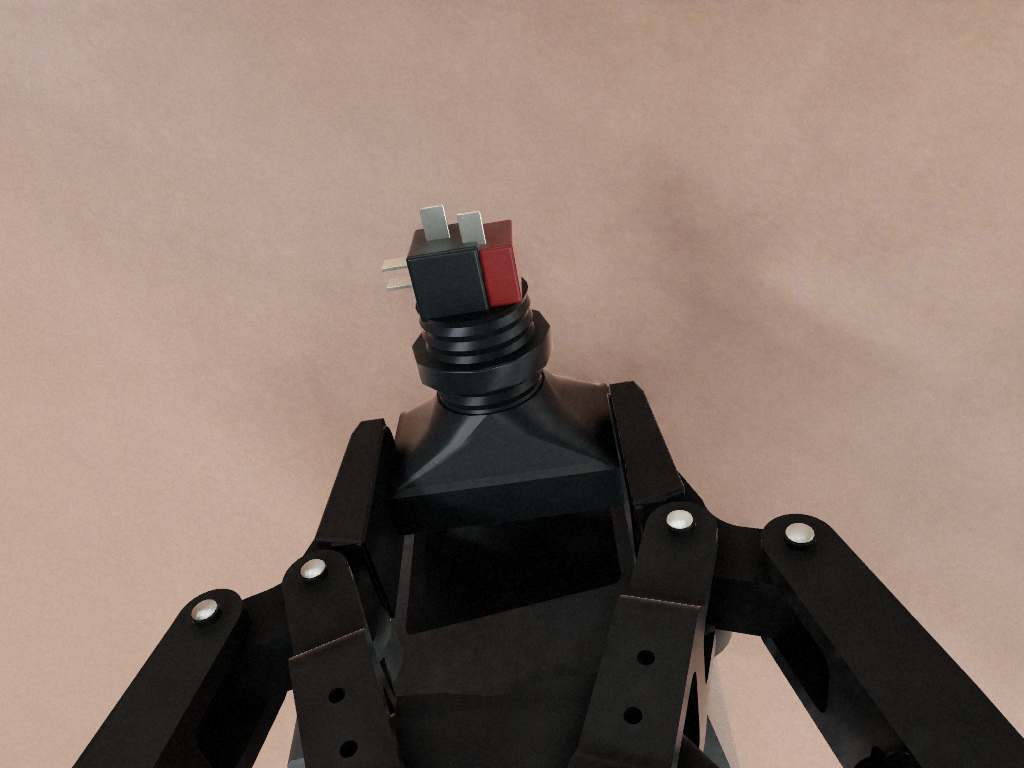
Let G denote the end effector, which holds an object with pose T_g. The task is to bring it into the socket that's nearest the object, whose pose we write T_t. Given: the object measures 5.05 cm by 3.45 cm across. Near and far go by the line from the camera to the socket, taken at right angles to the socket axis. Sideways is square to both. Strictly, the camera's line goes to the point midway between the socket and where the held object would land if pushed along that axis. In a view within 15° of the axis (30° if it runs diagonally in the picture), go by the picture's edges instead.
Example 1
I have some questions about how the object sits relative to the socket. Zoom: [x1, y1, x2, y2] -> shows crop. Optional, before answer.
[330, 110, 940, 720]
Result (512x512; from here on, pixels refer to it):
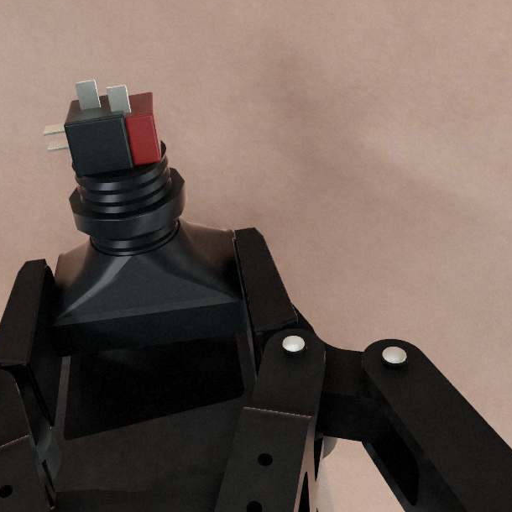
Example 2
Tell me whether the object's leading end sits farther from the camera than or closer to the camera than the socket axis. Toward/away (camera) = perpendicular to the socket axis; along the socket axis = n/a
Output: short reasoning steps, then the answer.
Leading end at (150, 305), socket at (149, 367)
Gap along the axis ≈ 17.6 mm
Pushed straight in, it lands at (172, 346)
Its miss has a component of 6.9 px farther from the camera
Scale that way ≈ 2.53 px/mm
Offset = 6.9 / 2.53 = 2.7 mm
Final answer: farther
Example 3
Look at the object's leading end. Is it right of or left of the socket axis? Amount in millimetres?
8.6 mm right
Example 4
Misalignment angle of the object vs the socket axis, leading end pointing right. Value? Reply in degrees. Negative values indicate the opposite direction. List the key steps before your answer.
Leading end at (150, 305)
50 mm back along its center line: (115, 138)
If it were straight, that would be at (73, 162)
The difference has a component of 49.0 px right
At about 4.27 px/mm, that's 49.0 / 4.27 = 11.5 mm
Its back end leans asin(11.5 / 50) = 13° that way, so its leading end points left
Final answer: -13
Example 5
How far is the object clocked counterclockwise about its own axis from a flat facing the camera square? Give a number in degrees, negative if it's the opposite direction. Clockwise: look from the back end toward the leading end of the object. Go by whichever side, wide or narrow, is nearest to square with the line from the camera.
-7
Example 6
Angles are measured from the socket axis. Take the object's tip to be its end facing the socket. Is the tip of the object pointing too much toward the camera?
Yes
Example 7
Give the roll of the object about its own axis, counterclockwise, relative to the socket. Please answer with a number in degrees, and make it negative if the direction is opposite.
1
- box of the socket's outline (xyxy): [62, 298, 245, 441]
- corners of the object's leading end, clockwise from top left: (67, 282), (235, 258), (250, 334), (53, 360)
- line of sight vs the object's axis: 54 deg
